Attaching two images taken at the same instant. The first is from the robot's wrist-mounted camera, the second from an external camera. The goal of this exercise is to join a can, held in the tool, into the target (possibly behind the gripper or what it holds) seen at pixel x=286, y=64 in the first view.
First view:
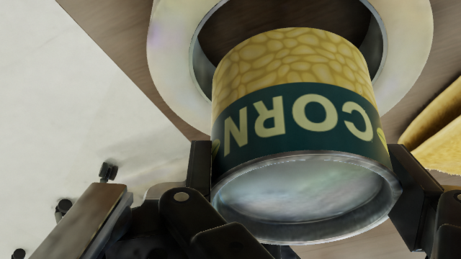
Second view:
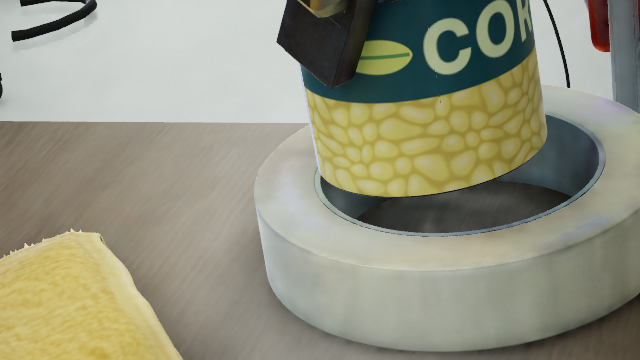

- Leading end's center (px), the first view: [289, 85]
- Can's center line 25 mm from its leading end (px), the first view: [294, 134]
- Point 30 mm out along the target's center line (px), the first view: [292, 119]
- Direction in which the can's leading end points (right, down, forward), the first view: [0.00, -0.80, 0.59]
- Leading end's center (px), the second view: [432, 148]
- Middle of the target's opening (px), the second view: [458, 165]
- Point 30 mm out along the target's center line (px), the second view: [448, 65]
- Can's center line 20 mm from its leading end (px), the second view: [420, 81]
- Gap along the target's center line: 4.1 mm
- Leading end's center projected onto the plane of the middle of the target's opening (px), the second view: [433, 161]
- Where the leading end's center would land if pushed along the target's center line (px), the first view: [288, 78]

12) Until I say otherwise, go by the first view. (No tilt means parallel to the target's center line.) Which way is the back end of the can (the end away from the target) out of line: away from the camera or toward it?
Away from the camera

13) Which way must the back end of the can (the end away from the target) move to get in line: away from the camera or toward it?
Toward it

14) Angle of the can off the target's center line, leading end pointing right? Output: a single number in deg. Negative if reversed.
+1

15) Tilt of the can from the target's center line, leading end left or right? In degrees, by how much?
1° right

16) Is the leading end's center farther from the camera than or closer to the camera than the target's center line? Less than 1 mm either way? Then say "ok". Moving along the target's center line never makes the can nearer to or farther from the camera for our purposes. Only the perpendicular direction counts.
Farther

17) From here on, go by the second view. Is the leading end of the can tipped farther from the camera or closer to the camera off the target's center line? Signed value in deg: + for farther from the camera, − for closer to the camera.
-3

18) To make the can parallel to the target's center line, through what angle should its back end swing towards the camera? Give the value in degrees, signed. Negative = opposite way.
+3
